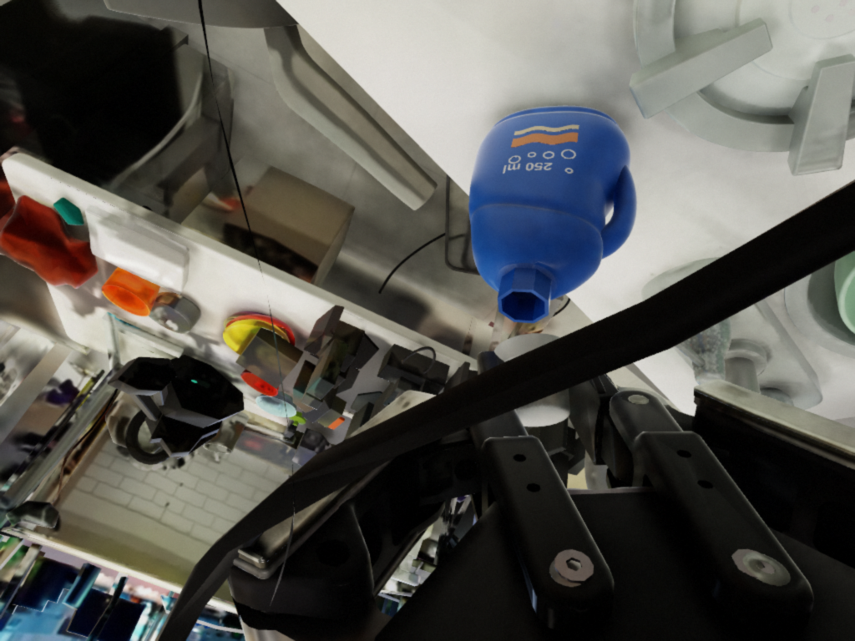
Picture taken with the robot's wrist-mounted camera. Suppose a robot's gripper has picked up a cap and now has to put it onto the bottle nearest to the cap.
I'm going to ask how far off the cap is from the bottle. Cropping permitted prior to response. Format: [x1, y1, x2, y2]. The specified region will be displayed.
[440, 240, 650, 450]
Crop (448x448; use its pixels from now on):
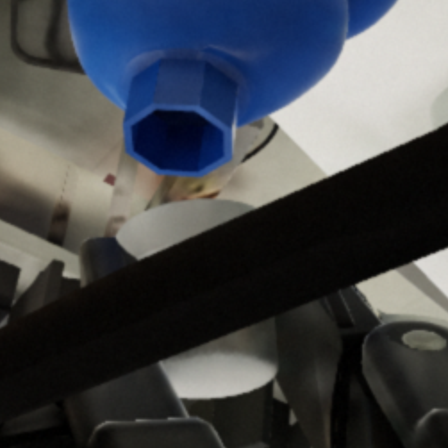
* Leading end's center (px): (194,235)
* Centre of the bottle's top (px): (177,141)
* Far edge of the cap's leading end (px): (185,270)
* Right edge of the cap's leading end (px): (276,231)
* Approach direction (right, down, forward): [0.24, -0.76, 0.60]
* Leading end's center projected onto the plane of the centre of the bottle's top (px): (209,128)
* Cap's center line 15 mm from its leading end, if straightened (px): (183,315)
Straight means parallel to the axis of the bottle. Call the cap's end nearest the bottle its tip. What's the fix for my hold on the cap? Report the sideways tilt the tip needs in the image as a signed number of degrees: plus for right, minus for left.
14°
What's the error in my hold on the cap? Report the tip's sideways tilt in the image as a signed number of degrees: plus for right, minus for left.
-14°
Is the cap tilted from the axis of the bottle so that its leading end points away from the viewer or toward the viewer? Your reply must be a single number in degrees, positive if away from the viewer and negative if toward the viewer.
-9
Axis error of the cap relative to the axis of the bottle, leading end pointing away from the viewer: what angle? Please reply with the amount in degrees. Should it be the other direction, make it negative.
-9
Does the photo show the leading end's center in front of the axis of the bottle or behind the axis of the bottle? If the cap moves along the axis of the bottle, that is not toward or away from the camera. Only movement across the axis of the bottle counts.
In front
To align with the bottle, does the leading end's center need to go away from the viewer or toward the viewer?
Away
